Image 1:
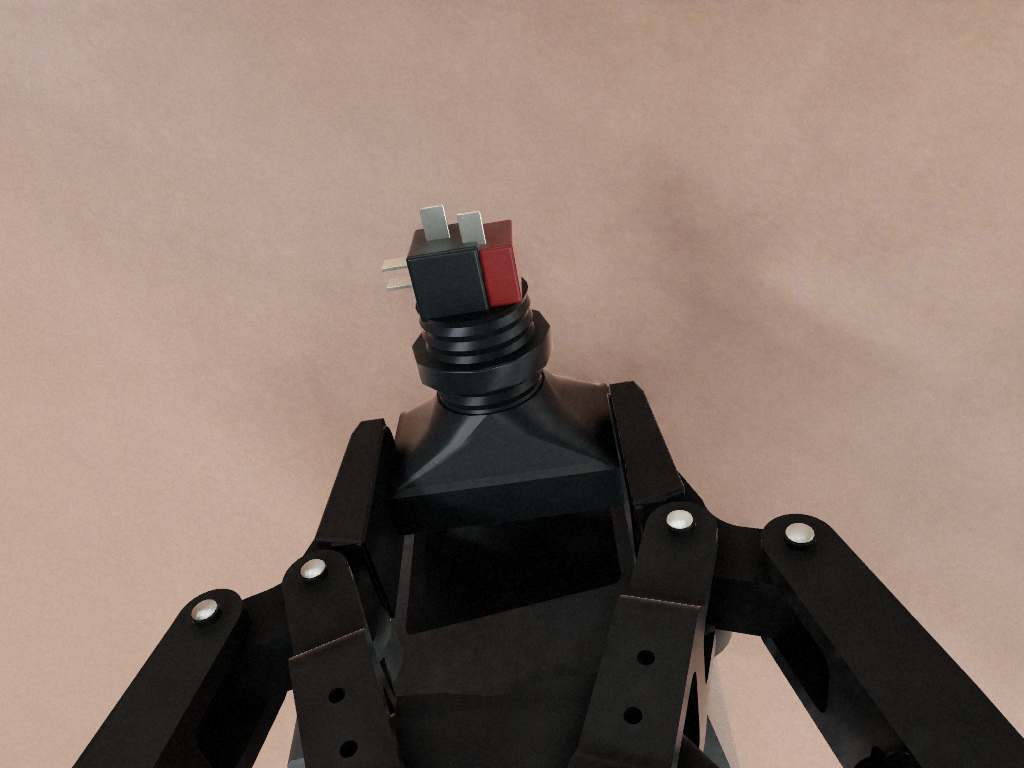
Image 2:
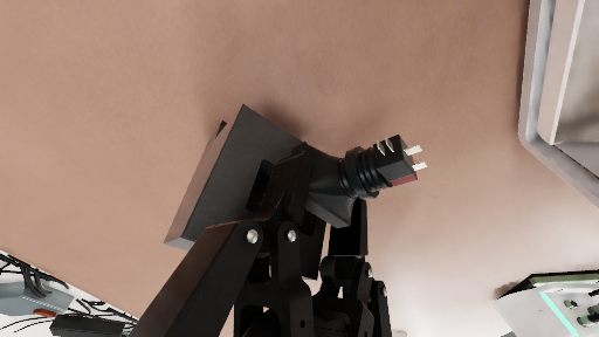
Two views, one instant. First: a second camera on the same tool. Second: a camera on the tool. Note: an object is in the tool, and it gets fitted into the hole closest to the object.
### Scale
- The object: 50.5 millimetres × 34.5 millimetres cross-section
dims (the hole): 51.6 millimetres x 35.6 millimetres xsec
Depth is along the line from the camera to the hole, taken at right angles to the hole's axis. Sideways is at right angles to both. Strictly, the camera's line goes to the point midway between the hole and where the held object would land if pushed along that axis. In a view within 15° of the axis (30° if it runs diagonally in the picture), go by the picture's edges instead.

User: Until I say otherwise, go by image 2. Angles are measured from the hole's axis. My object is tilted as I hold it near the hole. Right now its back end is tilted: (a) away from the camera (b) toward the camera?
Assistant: a
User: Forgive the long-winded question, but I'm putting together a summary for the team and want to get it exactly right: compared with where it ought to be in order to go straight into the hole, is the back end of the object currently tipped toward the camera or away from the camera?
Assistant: Away
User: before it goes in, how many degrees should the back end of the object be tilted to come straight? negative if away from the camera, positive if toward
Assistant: +14°
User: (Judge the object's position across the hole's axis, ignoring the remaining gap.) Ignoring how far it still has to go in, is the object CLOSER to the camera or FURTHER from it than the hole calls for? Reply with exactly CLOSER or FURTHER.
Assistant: FURTHER
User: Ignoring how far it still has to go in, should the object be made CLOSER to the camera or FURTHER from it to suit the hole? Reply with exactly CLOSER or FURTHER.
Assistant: CLOSER
